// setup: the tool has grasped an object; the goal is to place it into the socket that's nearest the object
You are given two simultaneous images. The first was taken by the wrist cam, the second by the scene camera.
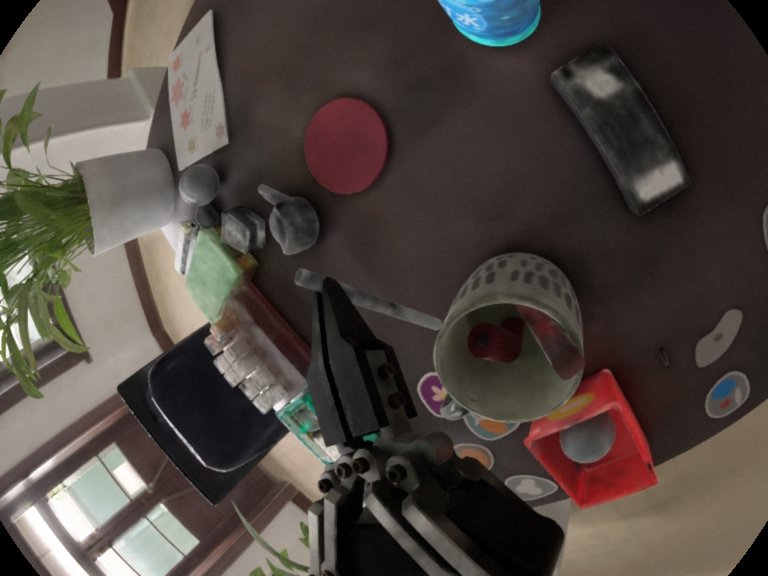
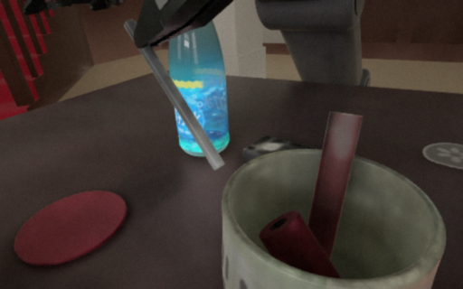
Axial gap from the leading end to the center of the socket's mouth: 40 mm
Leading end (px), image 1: [437, 324]
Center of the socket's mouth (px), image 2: [278, 224]
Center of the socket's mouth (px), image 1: [483, 340]
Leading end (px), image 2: [219, 167]
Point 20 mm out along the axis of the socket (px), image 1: [468, 335]
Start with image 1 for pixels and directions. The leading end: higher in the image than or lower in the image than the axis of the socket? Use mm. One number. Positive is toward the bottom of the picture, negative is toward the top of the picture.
0
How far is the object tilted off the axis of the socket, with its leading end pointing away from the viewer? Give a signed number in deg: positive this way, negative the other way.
1
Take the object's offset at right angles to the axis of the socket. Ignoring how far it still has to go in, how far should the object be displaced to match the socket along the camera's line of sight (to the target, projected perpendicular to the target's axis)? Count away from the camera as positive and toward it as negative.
-10 mm
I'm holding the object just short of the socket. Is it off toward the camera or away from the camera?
It's off away from the camera.
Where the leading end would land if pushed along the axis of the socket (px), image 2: [262, 234]
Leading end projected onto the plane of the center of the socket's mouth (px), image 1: [471, 335]
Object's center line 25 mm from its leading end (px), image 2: [194, 126]
